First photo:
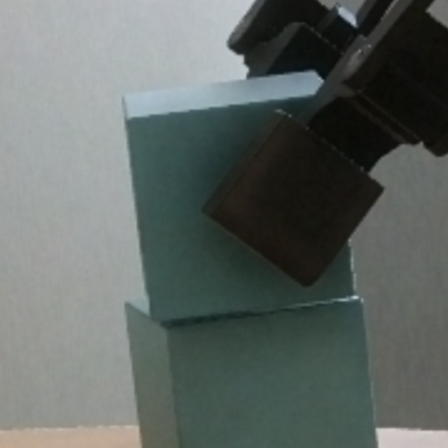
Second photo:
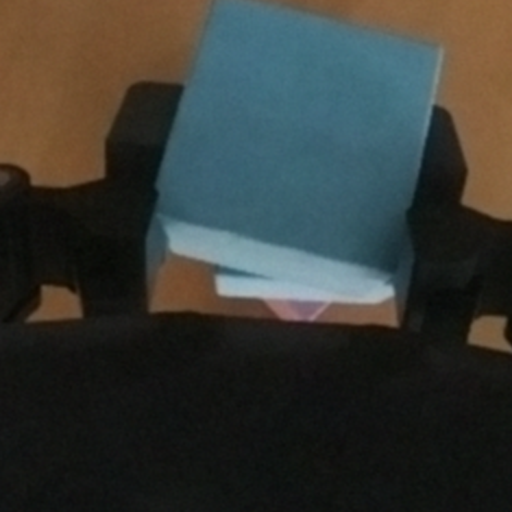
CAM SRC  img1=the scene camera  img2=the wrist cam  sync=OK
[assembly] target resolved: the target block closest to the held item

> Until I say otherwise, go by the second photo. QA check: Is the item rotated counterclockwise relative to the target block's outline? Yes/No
No
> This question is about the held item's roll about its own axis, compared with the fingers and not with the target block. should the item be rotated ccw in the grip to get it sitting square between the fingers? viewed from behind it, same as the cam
yes
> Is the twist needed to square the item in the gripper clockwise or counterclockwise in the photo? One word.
counterclockwise
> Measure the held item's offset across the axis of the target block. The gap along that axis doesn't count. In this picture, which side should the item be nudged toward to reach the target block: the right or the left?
It should be nudged toward the right.
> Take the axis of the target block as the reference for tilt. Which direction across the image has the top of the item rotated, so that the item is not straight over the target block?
Left
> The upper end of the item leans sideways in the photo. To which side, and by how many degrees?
Left, 2°
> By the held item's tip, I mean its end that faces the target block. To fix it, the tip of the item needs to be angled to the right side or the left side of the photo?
It needs to be angled to the left side.
